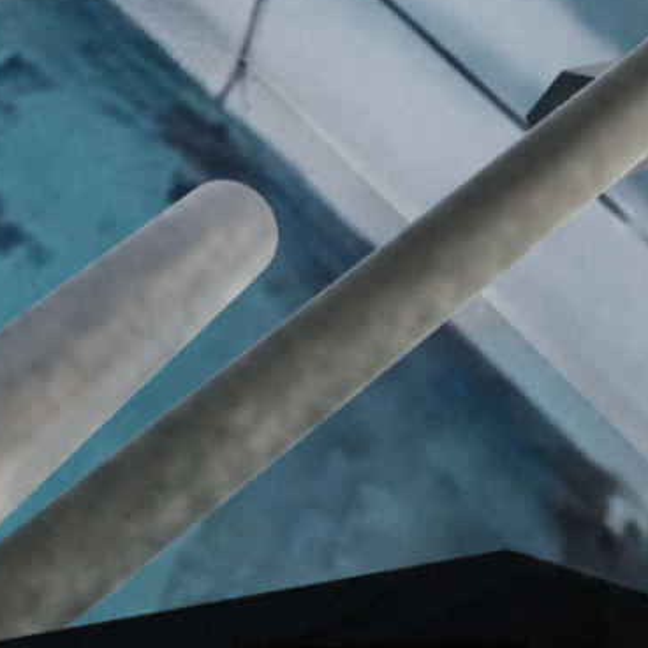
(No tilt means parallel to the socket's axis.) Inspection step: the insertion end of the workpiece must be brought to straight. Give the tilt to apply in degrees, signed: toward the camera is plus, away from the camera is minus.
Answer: 10°
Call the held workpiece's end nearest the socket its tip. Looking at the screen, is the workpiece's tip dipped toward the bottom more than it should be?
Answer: No
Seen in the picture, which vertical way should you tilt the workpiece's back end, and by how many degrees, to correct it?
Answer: Up, 8°
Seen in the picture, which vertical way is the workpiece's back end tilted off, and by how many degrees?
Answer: Down, 8°
